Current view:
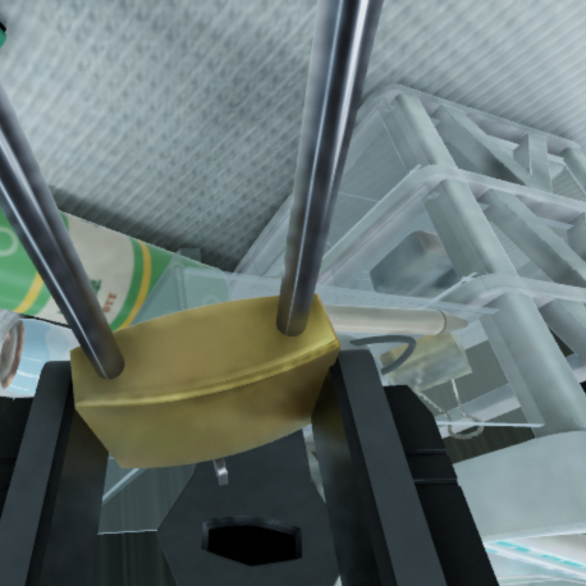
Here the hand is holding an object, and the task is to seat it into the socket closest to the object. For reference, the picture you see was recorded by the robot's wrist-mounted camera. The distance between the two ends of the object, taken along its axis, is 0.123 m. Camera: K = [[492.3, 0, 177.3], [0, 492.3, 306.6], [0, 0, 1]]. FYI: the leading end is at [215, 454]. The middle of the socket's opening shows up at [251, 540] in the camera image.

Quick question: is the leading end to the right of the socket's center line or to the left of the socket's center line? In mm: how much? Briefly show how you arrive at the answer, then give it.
Leading end at [215, 454], socket at [251, 540]
Gap along the axis ≈ 114.0 mm
Pushed straight in, it lands at [232, 521]
Its miss has a component of 17.3 px to the left
Scale that way ≈ 2.4 px/mm
Offset = 17.3 / 2.4 = 7.2 mm
Final answer: left, 7.2 mm
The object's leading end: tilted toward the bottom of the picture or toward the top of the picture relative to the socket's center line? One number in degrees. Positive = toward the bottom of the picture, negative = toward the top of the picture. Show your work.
Leading end at [215, 454]
50 mm back along its center line: [202, 356]
If it were straight, that would be at [193, 364]
The difference has a component of 8.5 px toward the top of the picture
At about 6.5 px/mm, that's 8.5 / 6.5 = 1.3 mm
Its tail end leans asin(1.3 / 50) = 1° that way, so its leading end points toward the bottom of the picture
Final answer: 1
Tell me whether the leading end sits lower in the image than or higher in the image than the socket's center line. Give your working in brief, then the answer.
Leading end at [215, 454], socket at [251, 540]
Gap along the axis ≈ 114.0 mm
Pushed straight in, it lands at [232, 521]
Its miss has a component of 19.0 px toward the top of the picture
Scale that way ≈ 2.61 px/mm
Offset = 19.0 / 2.61 = 7.3 mm
Final answer: higher
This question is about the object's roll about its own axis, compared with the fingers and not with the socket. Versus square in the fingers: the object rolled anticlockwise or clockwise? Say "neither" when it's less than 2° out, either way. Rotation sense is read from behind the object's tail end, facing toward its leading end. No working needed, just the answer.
anticlockwise
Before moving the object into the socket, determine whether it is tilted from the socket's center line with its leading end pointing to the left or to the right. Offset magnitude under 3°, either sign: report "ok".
ok
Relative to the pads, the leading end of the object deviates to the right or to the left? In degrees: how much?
0°
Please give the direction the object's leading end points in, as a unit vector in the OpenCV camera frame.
[0.10, 0.53, 0.84]
